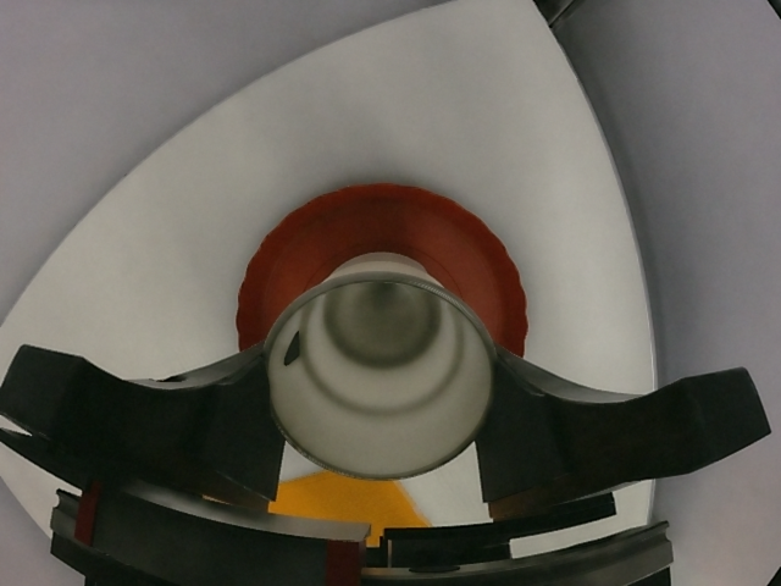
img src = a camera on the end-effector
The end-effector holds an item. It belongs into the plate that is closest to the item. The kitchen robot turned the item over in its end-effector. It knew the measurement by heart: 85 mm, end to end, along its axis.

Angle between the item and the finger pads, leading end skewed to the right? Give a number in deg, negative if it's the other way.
-0.2
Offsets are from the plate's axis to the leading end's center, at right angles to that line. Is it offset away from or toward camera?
Toward
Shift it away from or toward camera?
Away
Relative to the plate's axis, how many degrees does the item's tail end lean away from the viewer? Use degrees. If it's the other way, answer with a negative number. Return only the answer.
0.7
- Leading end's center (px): (381, 313)
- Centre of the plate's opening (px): (381, 341)
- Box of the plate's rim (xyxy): [238, 186, 525, 456]
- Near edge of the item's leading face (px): (383, 257)
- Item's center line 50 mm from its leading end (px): (380, 351)
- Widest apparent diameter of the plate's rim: 286 px
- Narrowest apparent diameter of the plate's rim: 269 px
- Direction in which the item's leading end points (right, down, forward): [-0.01, -0.25, 0.97]
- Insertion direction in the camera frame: [-0.02, -0.24, 0.97]
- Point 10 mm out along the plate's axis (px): (381, 348)
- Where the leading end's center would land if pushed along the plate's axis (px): (381, 311)
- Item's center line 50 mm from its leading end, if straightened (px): (380, 350)
